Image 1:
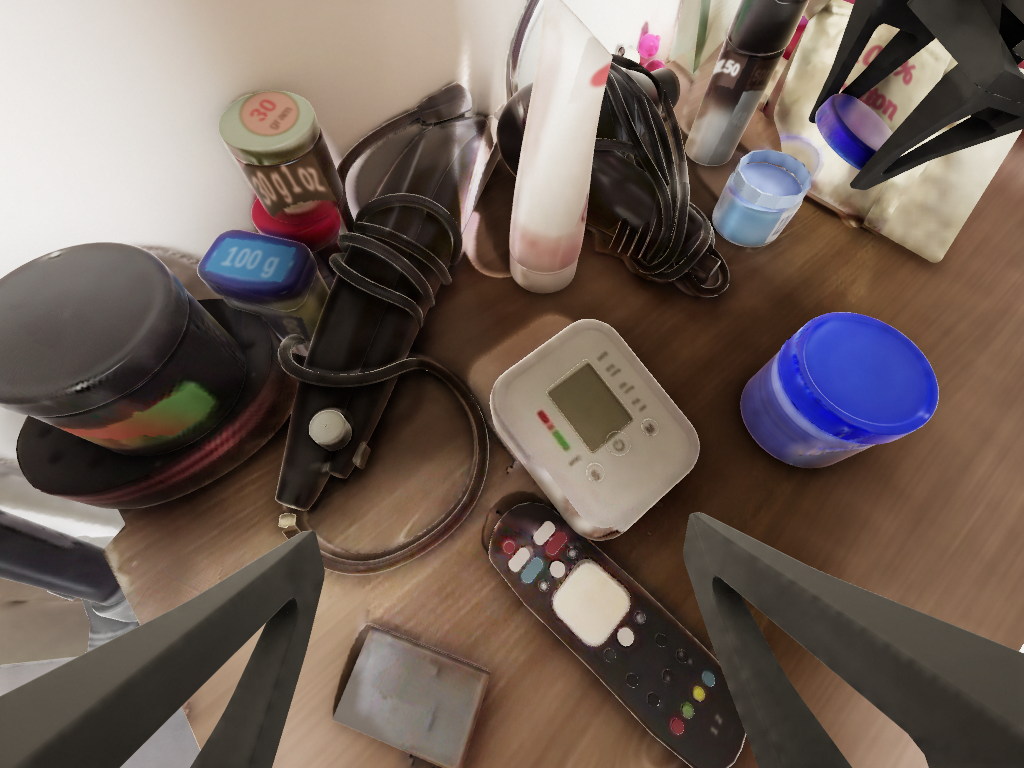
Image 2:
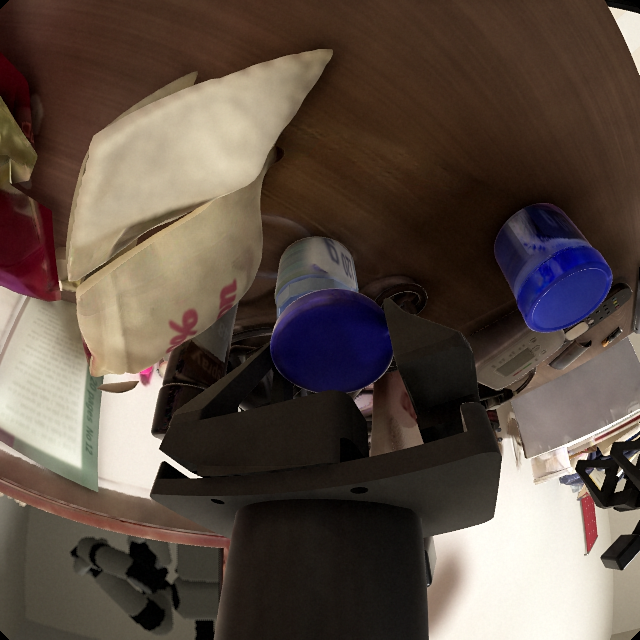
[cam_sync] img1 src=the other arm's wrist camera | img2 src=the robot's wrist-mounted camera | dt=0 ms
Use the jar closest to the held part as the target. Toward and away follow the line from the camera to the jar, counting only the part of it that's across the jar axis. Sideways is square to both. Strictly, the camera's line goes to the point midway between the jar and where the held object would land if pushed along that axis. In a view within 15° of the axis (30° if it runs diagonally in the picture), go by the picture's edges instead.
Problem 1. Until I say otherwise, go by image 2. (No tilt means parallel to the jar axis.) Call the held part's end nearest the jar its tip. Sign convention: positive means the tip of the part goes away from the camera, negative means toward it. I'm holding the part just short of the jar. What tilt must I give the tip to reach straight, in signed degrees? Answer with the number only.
-19

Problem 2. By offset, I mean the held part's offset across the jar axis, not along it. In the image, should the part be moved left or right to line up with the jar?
Left

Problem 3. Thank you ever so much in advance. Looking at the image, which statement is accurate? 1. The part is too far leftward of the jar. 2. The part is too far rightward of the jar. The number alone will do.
2

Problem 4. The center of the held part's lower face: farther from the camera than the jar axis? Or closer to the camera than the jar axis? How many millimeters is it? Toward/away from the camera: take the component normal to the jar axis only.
Closer, 28.9 mm

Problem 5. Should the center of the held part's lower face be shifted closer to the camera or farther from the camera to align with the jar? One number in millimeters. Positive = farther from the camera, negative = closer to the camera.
28.9

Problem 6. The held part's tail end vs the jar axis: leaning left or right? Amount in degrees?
Left, 3°

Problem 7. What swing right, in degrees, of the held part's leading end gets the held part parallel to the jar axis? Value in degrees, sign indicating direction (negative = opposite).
-3
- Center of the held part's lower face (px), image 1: (848, 142)
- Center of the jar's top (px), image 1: (775, 172)
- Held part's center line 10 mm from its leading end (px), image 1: (862, 129)
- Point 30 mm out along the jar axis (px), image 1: (798, 134)
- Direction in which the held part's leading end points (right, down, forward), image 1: [-0.33, 0.41, 0.85]
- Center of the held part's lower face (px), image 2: (333, 337)
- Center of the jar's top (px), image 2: (317, 317)
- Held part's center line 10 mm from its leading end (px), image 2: (333, 350)
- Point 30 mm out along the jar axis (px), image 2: (317, 358)
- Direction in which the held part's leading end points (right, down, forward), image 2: [0.05, -0.57, 0.82]
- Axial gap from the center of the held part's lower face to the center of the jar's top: 34.8 mm
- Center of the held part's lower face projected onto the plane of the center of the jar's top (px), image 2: (331, 286)
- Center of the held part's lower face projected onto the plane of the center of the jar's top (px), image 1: (816, 187)
